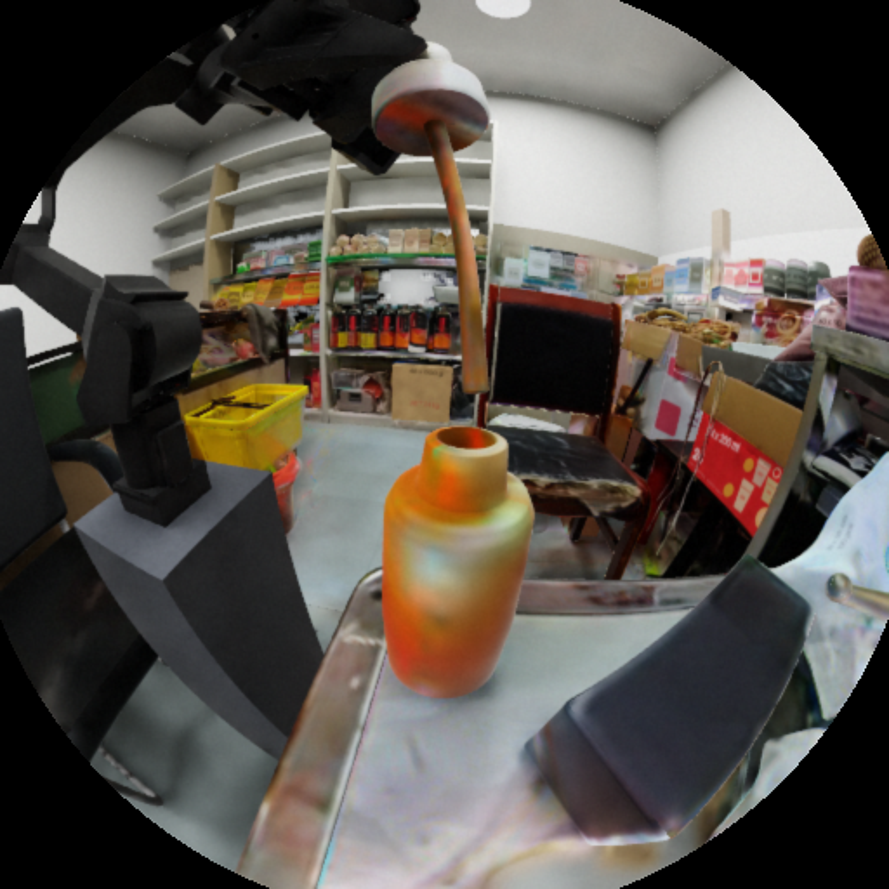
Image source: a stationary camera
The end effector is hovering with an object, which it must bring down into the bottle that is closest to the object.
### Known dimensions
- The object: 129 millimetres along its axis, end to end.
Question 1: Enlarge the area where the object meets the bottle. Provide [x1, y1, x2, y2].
[330, 240, 560, 470]
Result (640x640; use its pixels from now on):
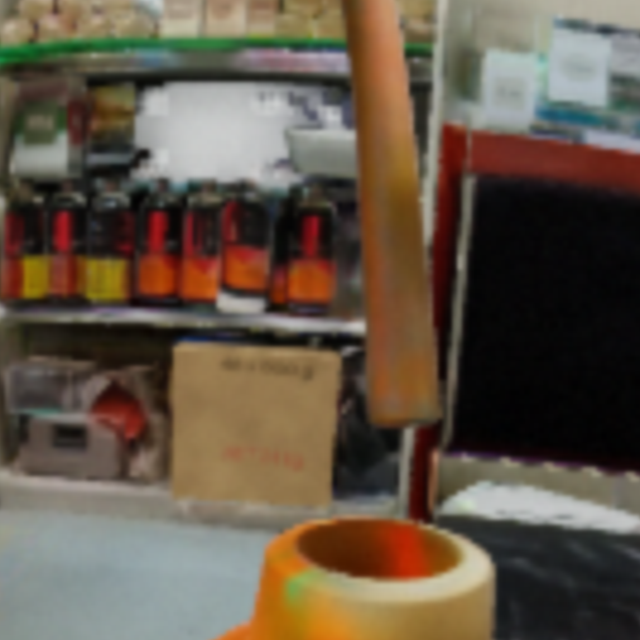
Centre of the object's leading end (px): [406, 428]
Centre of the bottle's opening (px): [380, 548]
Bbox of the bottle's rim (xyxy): [298, 520, 461, 581]
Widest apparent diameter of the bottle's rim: 163 px
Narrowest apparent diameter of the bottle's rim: 60 px
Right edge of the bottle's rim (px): [461, 556]
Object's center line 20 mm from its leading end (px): [382, 220]
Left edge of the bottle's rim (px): [298, 540]
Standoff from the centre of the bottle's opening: 9 mm
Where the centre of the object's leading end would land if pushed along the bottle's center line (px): [397, 519]
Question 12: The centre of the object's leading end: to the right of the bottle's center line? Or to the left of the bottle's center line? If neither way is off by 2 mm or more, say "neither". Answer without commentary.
neither
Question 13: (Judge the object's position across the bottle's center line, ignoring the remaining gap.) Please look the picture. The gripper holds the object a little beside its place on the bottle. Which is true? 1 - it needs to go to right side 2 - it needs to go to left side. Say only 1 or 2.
2
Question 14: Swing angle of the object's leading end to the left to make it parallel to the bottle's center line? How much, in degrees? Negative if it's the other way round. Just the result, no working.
11
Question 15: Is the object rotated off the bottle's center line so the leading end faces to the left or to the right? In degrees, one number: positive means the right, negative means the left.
11
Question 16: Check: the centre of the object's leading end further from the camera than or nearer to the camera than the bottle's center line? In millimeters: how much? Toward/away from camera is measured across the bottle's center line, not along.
8 mm further
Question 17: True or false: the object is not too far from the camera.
False
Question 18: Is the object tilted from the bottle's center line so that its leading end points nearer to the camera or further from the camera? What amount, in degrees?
11° nearer
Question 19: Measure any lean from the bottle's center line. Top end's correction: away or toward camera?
toward
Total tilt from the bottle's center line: 16°
